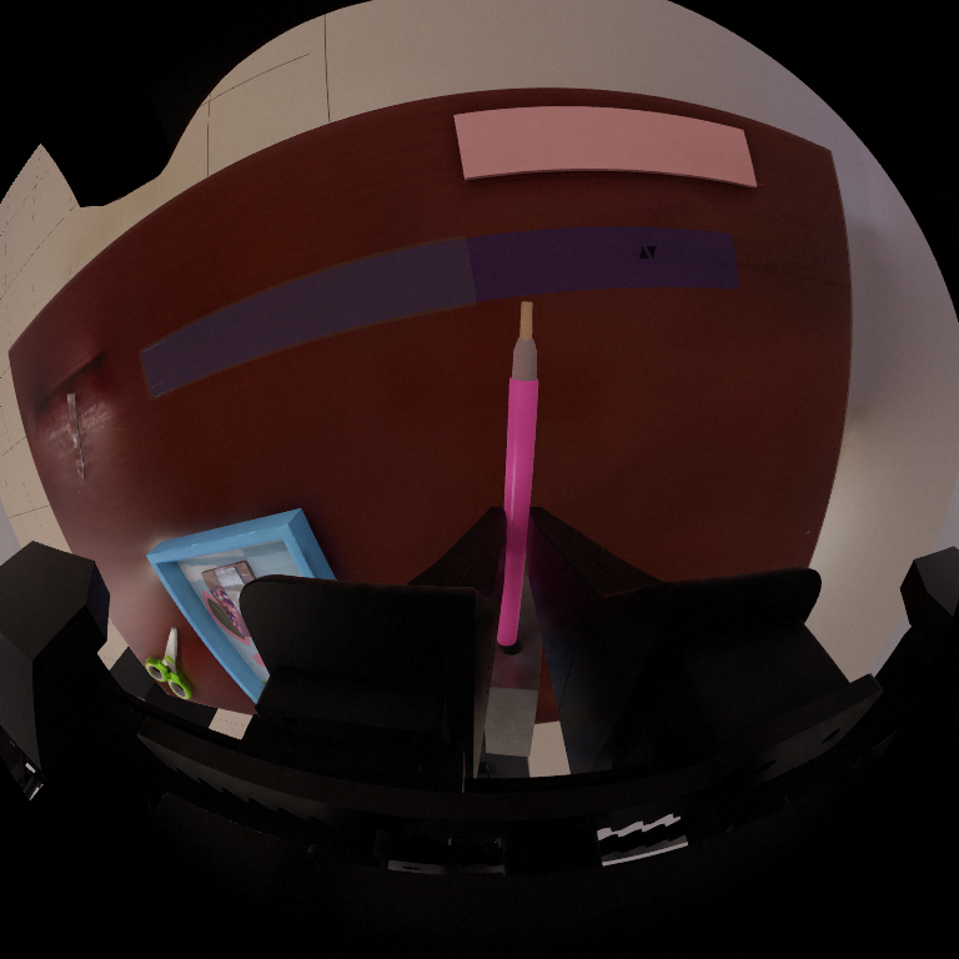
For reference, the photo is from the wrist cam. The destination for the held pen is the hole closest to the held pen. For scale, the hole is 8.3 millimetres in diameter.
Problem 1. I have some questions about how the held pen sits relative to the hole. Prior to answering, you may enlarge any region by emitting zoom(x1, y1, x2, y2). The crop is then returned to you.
zoom(420, 560, 550, 690)
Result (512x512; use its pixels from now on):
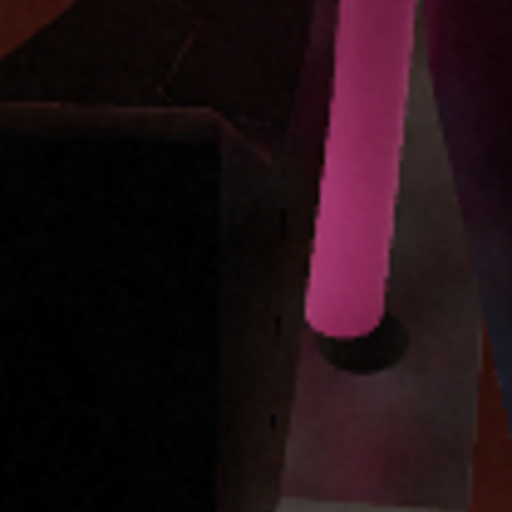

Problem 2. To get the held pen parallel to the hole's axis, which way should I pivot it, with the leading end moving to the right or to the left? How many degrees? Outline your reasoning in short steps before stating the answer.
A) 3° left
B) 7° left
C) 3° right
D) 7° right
Leading end at (342, 309)
30 mm back along its center line: (364, 56)
If it were straight, that would be at (343, 54)
The difference has a component of 21.3 px to the right
At about 12.74 px/mm, that's 21.3 / 12.74 = 1.7 mm
Its back end leans asin(1.7 / 30) = 3° that way, so its leading end points to the left
Answer: C

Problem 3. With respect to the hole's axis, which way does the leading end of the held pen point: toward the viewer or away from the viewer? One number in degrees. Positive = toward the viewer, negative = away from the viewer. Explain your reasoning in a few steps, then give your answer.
If it were straight, the held pen would be seen about 43° from end-on
It's seen about 42° from end-on
Its back end leans 43 - 42 = 1° toward the viewer, so its leading end points away from the viewer
Answer: -1

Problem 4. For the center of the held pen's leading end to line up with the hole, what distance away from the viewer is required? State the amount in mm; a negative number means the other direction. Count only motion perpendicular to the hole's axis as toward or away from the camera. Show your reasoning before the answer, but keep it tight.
Leading end at (342, 309), hole at (363, 340)
Gap along the axis ≈ 2.1 mm
Pushed straight in, it lands at (342, 324)
Its miss has a component of 16.0 px away from the viewer
Scale that way ≈ 7.92 px/mm
Offset = 16.0 / 7.92 = 2.0 mm
Answer: -2.0
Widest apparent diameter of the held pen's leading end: 80 px
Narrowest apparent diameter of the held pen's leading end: 57 px
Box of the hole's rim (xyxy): [316, 307, 409, 374]
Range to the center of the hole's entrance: 14.0 cm
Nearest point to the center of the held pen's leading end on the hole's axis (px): (363, 325)
